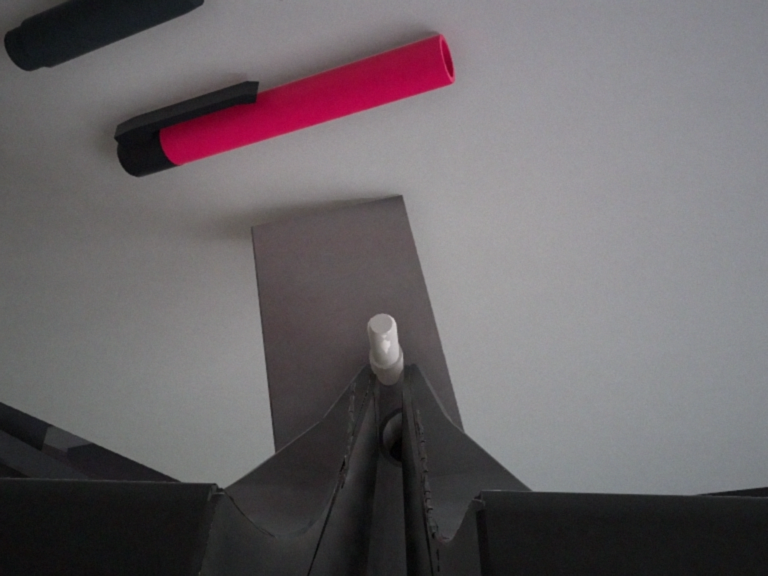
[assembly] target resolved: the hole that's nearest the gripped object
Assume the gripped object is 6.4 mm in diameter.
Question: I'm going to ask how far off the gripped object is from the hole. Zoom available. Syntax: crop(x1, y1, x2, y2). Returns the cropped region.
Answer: crop(270, 290, 490, 510)
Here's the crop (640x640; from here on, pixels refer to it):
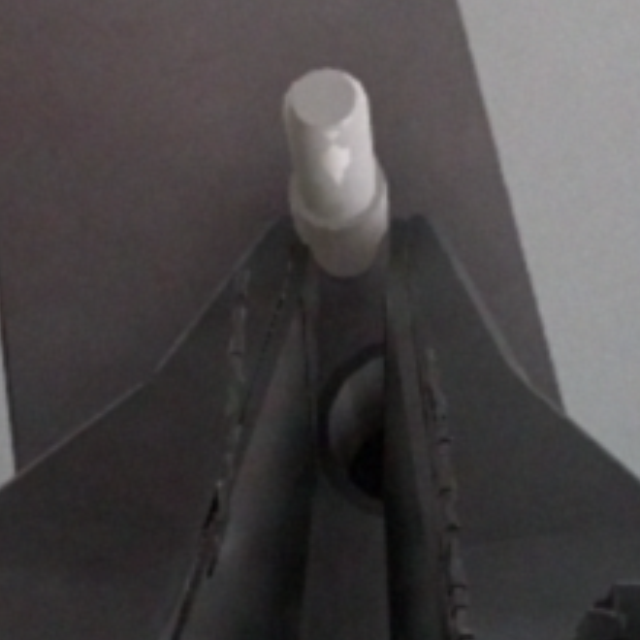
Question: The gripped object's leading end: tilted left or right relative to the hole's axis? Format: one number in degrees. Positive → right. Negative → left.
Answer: -1.5
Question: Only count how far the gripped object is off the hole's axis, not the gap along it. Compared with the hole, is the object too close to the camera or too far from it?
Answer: Too far
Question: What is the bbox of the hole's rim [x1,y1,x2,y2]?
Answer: [328, 351, 485, 505]
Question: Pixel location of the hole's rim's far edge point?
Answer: (392, 353)
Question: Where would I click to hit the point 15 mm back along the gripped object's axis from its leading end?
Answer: (331, 150)
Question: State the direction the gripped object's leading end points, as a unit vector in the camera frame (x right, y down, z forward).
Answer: [0.07, 0.52, 0.85]
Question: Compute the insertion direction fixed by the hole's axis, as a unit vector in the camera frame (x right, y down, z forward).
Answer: [0.10, 0.54, 0.84]
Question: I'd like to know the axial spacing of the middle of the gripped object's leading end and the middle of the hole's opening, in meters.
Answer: 0.013 m
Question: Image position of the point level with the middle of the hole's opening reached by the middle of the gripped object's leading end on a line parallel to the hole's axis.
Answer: (362, 323)
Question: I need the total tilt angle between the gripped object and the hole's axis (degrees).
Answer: 2.2°
